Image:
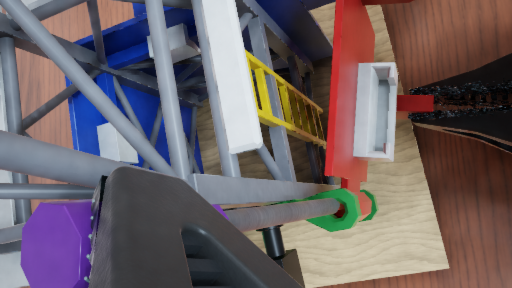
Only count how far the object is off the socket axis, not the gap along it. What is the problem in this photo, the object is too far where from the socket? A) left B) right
B

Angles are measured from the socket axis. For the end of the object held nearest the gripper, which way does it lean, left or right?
left

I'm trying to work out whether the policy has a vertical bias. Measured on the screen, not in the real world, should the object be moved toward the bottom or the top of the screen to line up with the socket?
Bottom

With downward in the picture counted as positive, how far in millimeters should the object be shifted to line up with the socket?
+2.1 mm

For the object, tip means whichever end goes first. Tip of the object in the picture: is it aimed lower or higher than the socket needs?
higher
